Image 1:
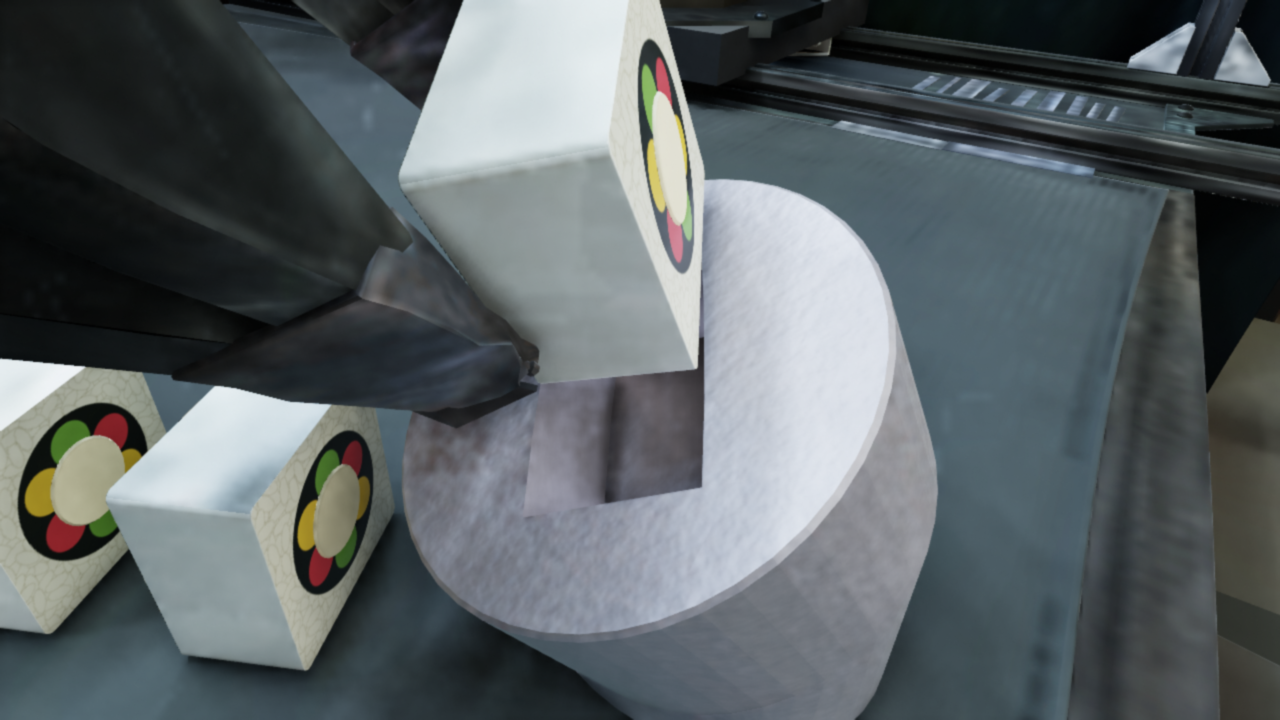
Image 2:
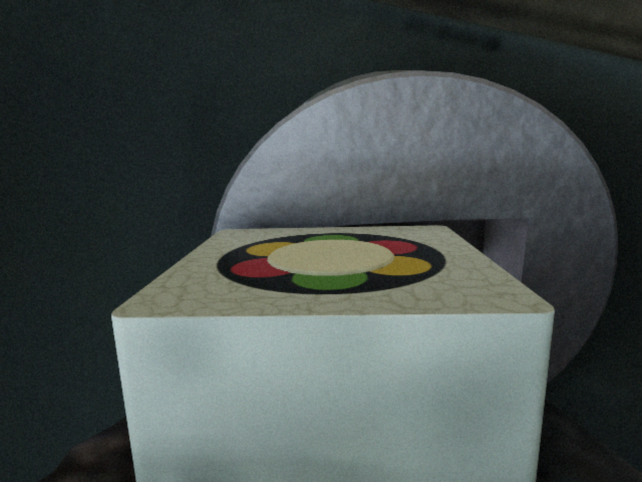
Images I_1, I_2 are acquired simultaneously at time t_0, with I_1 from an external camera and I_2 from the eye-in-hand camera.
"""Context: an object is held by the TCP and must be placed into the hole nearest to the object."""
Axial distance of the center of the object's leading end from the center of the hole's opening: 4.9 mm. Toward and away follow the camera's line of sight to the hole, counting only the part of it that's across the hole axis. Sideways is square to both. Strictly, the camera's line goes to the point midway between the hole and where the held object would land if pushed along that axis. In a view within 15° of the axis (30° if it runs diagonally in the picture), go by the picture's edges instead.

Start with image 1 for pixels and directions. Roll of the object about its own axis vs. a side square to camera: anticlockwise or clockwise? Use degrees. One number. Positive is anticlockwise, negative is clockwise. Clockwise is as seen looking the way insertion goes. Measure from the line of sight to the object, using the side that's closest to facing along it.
-22

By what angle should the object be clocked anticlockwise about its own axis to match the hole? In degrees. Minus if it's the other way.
2

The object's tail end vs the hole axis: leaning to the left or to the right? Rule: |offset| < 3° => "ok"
right

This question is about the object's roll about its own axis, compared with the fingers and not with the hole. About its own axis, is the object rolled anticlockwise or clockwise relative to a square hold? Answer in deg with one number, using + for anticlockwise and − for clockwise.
-1

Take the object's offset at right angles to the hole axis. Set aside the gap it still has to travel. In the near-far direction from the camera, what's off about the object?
It's too far from the camera.

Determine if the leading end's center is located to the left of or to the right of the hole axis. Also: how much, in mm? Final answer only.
9.4 mm right

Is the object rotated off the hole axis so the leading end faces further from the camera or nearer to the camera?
further
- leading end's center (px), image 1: (629, 270)
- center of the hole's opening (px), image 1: (618, 367)
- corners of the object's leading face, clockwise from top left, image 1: (576, 190), (704, 169), (697, 373), (541, 388)
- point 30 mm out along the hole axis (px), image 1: (500, 219)
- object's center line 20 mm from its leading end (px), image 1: (583, 165)
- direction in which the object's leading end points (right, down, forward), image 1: [0.27, 0.56, 0.78]
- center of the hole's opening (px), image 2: (405, 286)
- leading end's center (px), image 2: (333, 287)
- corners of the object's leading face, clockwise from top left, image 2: (220, 229), (445, 225), (440, 342), (230, 343)
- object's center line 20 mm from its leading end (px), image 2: (332, 338)
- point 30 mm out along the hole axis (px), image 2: (437, 406)
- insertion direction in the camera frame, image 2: [0.06, -0.38, 0.92]
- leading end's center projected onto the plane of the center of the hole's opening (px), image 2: (333, 274)
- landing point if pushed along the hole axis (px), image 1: (643, 291)
